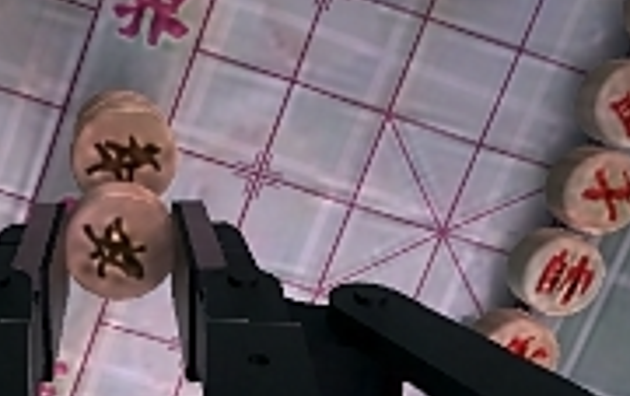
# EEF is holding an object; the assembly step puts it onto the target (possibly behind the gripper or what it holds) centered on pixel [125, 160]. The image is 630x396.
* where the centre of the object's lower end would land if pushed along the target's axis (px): (118, 226)

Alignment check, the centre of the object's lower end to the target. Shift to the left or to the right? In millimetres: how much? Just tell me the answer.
right, 5.6 mm

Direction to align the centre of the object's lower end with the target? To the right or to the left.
right

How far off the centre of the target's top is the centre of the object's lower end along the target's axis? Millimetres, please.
Unclear from nearly end-on: probably 0 to 9 mm. A look from the side would settle it.
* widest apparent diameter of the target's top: 107 px
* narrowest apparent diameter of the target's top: 104 px
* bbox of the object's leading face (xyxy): [64, 179, 174, 282]
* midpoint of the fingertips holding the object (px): (119, 255)
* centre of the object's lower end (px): (119, 232)
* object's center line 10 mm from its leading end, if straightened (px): (122, 246)

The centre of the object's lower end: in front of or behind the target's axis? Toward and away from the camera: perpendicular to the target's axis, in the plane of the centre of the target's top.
behind

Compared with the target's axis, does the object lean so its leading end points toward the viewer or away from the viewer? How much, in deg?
toward, 3 degrees
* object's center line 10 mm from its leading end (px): (119, 249)
